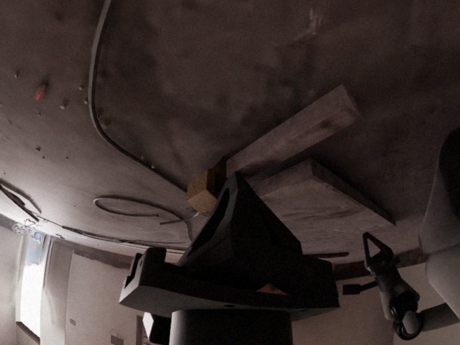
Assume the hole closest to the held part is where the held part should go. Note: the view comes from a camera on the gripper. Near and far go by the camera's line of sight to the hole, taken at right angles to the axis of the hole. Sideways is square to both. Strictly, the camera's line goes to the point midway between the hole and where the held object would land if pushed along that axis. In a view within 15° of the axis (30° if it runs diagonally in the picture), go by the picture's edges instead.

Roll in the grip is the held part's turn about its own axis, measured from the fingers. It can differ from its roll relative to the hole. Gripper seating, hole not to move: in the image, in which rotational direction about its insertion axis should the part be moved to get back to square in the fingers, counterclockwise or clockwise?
Clockwise
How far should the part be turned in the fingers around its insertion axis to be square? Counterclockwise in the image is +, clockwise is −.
-11°
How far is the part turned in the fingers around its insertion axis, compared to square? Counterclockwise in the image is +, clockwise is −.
11°
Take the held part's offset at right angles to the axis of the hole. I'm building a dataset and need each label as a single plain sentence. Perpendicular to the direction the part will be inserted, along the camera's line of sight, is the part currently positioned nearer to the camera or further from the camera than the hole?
It is positioned further from the camera.
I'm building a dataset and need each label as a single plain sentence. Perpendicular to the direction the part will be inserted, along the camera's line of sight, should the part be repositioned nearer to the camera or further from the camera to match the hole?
It should be repositioned nearer to the camera.
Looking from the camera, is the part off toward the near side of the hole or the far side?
Far side
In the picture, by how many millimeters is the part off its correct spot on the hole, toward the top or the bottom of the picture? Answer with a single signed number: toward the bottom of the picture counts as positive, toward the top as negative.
-4 mm
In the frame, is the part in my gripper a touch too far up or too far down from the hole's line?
up
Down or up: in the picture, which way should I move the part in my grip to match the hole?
down
